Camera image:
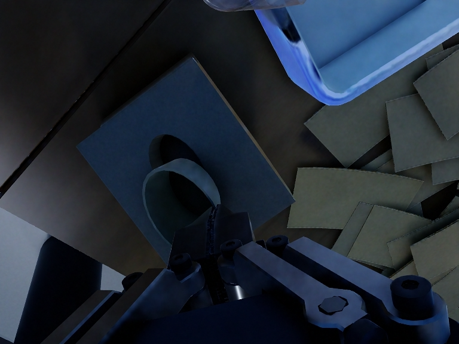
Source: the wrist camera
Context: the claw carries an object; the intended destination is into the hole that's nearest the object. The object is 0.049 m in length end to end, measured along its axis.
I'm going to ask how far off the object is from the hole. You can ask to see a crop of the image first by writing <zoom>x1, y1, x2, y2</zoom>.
<zoom>130, 100, 300, 270</zoom>
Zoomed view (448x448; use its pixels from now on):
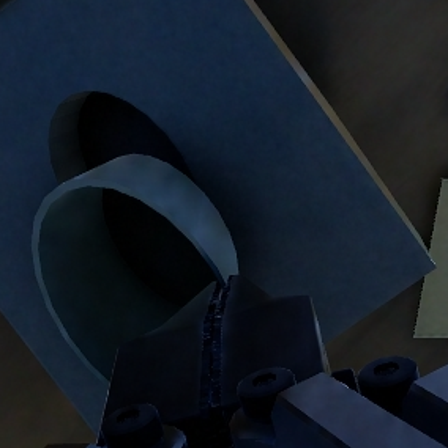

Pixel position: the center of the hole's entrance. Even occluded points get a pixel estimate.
(126, 182)

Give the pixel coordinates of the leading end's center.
(169, 233)

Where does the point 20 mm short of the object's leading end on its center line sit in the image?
(158, 259)

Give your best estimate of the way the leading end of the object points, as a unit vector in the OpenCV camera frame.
[0.02, -0.20, 0.98]

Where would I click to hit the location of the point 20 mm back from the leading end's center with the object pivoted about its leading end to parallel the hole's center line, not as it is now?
(155, 253)

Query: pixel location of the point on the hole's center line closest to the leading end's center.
(118, 188)

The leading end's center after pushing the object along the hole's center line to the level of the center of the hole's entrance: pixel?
(174, 225)

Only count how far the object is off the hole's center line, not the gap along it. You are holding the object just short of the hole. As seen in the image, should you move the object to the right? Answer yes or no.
No

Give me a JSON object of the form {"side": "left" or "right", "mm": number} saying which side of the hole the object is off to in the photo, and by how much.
{"side": "right", "mm": 10}

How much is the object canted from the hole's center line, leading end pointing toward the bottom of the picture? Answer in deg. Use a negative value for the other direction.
-3

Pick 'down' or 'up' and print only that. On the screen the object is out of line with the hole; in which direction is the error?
down

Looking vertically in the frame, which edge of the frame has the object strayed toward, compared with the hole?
The bottom edge

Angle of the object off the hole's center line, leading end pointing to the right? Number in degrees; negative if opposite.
-2
